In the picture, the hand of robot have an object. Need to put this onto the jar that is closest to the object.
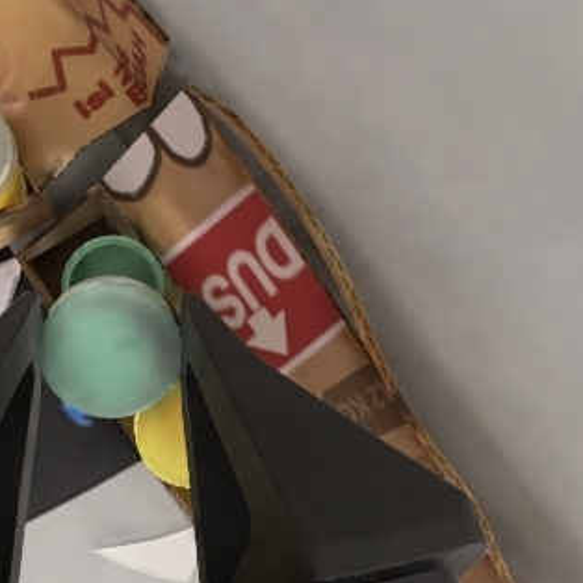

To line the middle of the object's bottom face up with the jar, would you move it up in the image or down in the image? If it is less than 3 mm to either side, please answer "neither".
Up

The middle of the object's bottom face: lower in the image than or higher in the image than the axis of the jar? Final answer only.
Lower

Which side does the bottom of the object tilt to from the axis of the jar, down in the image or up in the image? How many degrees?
Up, 14 degrees

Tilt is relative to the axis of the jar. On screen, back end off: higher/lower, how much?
Lower, 14°

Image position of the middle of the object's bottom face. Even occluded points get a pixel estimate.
[111, 341]

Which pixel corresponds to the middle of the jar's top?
[112, 285]

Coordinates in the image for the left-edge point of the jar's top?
[61, 285]

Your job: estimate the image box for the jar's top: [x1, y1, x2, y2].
[61, 235, 164, 336]

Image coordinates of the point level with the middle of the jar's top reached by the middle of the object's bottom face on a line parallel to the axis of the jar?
[111, 340]
